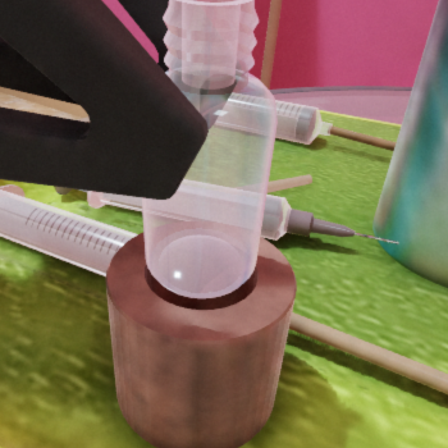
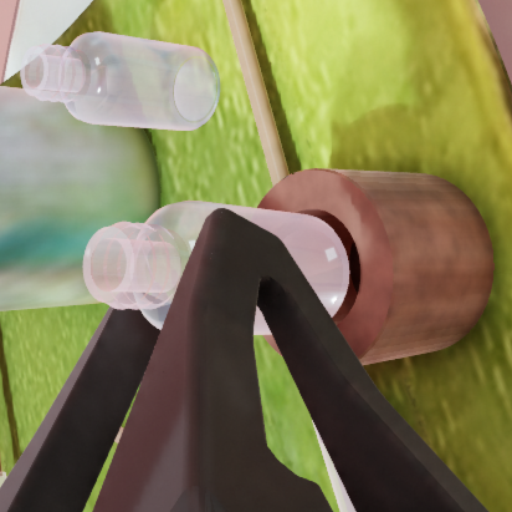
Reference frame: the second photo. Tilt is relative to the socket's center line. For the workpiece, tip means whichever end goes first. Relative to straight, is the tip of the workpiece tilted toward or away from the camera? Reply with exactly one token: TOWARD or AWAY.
AWAY

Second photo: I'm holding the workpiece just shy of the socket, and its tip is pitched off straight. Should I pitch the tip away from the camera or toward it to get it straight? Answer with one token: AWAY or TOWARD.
TOWARD

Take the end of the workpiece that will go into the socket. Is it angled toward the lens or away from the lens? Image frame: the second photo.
Away from the lens

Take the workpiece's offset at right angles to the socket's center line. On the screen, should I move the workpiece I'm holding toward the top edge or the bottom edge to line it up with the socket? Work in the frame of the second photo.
top

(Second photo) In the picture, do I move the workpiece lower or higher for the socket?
Move it higher in the picture.

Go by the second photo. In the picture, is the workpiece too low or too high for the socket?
It's too low in the picture.

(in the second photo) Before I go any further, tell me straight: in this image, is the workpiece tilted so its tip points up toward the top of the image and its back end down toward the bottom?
No

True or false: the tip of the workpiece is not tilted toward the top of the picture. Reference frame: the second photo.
True

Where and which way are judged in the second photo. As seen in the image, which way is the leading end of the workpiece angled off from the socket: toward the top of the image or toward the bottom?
bottom
